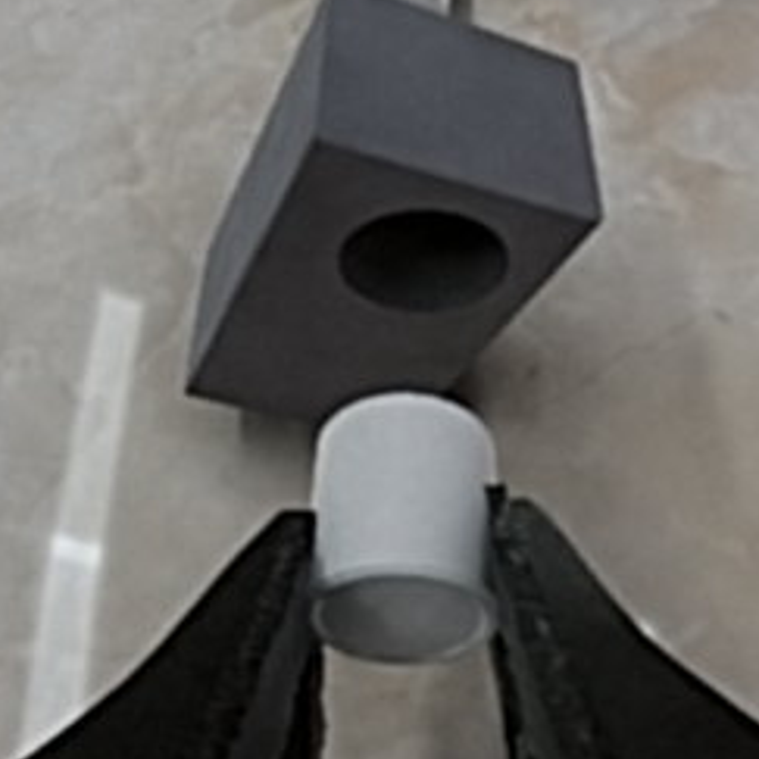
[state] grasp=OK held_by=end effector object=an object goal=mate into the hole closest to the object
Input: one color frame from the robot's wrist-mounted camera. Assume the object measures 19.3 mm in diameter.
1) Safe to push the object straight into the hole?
Not yet. Swing the object's back end 16° away from the camera, pivoting on its leading end. Move the object 2 mm right and 4 mm towards the camera. Then slide it straight in.
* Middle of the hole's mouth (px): (423, 264)
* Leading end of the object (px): (406, 455)
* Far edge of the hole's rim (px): (422, 312)
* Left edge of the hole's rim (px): (337, 263)
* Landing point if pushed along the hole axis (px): (408, 284)
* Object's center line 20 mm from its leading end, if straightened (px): (404, 628)
